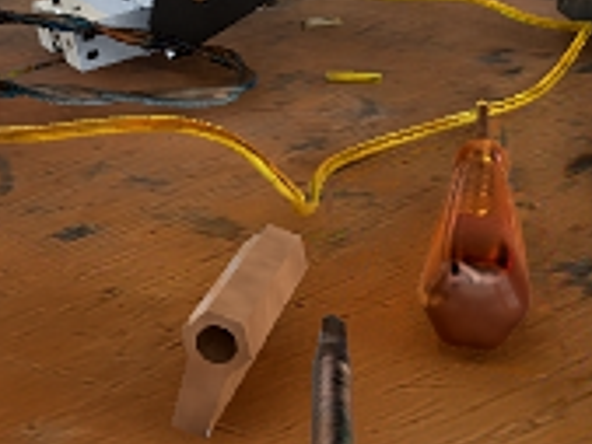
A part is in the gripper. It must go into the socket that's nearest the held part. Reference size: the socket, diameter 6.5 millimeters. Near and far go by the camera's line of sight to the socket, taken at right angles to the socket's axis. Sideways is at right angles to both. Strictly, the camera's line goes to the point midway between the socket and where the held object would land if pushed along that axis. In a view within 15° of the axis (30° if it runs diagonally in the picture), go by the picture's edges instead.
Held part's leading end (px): (331, 317)
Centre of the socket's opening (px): (216, 344)
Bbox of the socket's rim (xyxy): [195, 325, 237, 363]
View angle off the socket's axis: 31°
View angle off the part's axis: 24°
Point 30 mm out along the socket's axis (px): (152, 440)
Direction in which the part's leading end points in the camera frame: [0.02, -0.38, 0.92]
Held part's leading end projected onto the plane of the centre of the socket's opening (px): (332, 314)

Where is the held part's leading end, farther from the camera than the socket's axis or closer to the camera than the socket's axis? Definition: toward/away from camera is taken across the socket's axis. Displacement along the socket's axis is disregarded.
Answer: Closer

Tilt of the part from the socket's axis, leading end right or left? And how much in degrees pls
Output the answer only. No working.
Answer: 11° left

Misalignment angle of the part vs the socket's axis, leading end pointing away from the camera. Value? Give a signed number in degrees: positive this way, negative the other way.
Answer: 7

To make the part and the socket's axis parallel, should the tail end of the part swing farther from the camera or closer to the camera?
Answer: Farther
